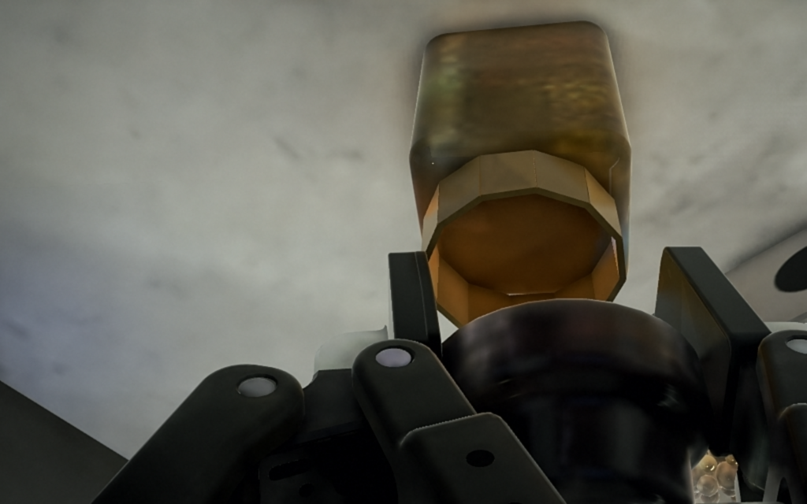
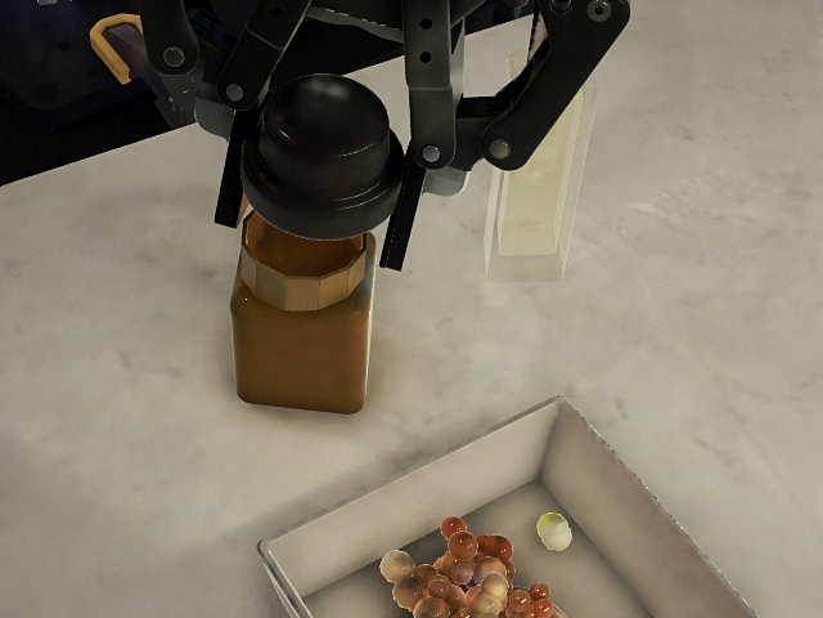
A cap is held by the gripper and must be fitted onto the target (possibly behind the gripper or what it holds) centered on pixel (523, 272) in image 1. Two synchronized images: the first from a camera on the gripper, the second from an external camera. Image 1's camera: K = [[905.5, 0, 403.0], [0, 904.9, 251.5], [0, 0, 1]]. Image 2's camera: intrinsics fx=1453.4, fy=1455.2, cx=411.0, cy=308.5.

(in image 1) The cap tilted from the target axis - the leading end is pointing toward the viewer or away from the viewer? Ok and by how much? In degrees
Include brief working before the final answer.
If it were straight, the cap would be seen about 46° from end-on
It's seen about 53° from end-on
Its rear end leans 53 - 46 = 7° away from the viewer, so its leading end points toward the viewer
Answer: 7° toward
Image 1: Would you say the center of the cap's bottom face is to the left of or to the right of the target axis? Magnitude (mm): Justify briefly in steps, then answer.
Leading end at [557, 375], target at [523, 272]
Gap along the axis ≈ 24.1 mm
Pushed straight on, it lands at [548, 284]
Its miss has a component of 24.7 px to the right
Scale that way ≈ 5.3 px/mm
Offset = 24.7 / 5.3 = 4.7 mm
Answer: 4.7 mm right
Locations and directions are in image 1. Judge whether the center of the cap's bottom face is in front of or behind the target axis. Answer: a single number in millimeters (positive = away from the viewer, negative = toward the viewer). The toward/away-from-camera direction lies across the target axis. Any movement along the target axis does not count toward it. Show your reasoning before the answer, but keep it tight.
Image 1: leading end at [557, 375], target at [523, 272]
Image 2: leading end at [321, 185], target at [304, 234]
Let g be the gap along the axis, d the offset away from image 1's camera, and s the offset to the right in image 1
s ≈ 4.7 mm
In image 1 it looks 17.9 mm out along the axis: 0.64 g + 0.77 d - 0.02 s = 17.9
In image 2 it looks 14.3 mm out along the axis: 0.71 g - 0.71 d - 0.05 s = 14.3
Solving: g = 23.9 mm, d = 3.5 mm
Answer: 3.5
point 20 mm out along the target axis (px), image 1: [527, 345]
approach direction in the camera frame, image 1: [0.06, -0.62, 0.78]
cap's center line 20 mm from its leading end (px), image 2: [324, 140]
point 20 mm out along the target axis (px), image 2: [306, 186]
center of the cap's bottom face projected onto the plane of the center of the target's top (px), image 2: [318, 243]
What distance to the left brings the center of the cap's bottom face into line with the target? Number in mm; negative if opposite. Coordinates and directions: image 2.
4.4
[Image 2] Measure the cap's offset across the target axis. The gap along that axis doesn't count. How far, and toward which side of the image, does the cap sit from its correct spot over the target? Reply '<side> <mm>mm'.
right 4.4mm
